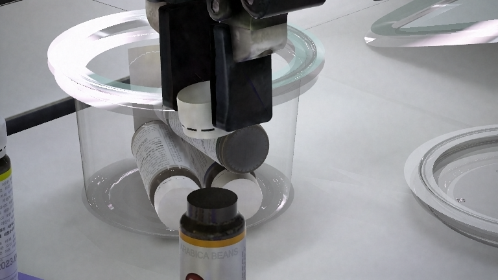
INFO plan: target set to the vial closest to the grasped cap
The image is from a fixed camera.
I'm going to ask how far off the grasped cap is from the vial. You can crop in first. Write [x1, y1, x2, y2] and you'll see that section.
[150, 90, 310, 250]
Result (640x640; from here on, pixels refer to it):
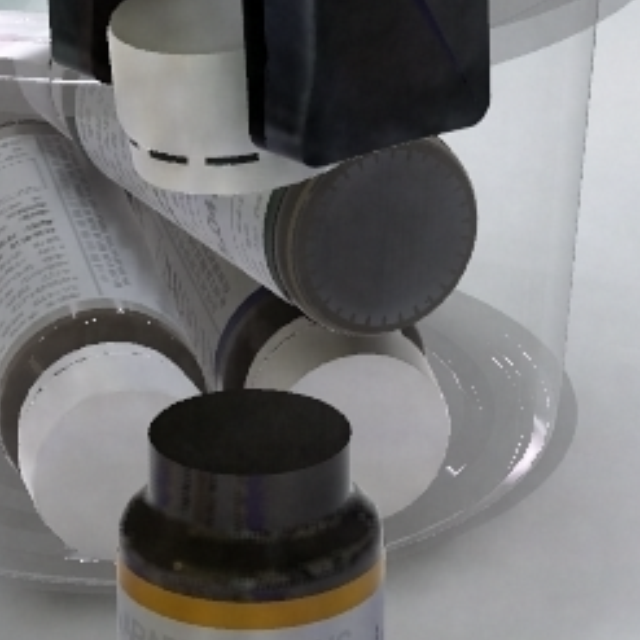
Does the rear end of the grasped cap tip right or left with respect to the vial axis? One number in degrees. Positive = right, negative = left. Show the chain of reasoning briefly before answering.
Bottom at [249, 147]
10 mm back along its center line: [233, 42]
If it were straight, that would be at [249, 40]
The difference has a component of 16.1 px left
At about 11.51 px/mm, that's 16.1 / 11.51 = 1.4 mm
Its rear end leans asin(1.4 / 10) = 8° that way, so its bottom points right
Final answer: -8
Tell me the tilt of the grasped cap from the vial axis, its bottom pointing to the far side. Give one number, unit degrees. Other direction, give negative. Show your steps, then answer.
If it were straight, the grasped cap would be seen about 68° from end-on
It's seen about 67° from end-on
Its rear end leans 68 - 67 = 1° to the near side, so its bottom points to the far side
Final answer: 1
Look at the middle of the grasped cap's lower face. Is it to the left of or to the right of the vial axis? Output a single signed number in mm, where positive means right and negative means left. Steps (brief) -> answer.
Bottom at [249, 147], vial at [249, 430]
Gap along the axis ≈ 27.5 mm
Pushed straight on, it lands at [250, 432]
Its miss has a component of 0.5 px right
Scale that way ≈ 11.2 px/mm
Offset = 0.5 / 11.2 = 0.0 mm
Final answer: 0.0
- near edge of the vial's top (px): [249, 475]
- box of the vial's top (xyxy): [147, 388, 351, 474]
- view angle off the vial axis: 65°
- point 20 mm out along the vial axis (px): [249, 225]
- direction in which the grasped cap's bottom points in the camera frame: [0.13, 0.91, 0.39]
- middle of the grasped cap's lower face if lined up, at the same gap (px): [249, 145]
